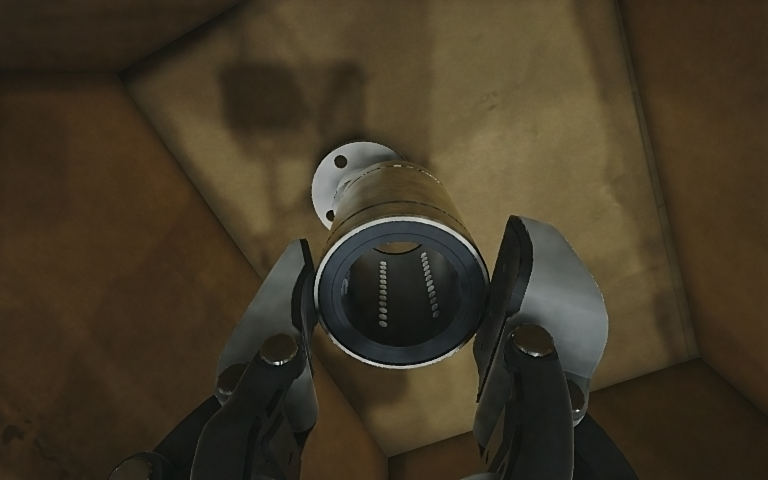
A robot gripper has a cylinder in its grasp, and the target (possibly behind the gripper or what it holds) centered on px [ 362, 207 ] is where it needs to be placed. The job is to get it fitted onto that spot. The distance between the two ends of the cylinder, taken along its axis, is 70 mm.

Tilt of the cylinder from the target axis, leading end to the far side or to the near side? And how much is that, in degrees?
1 deg to the far side
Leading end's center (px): (395, 216)
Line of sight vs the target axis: 19 deg
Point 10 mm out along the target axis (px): (361, 214)
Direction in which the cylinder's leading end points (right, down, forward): [0.00, -0.39, 0.92]
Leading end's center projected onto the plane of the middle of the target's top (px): (394, 209)
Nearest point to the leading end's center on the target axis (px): (361, 214)
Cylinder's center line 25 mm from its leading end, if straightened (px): (396, 239)
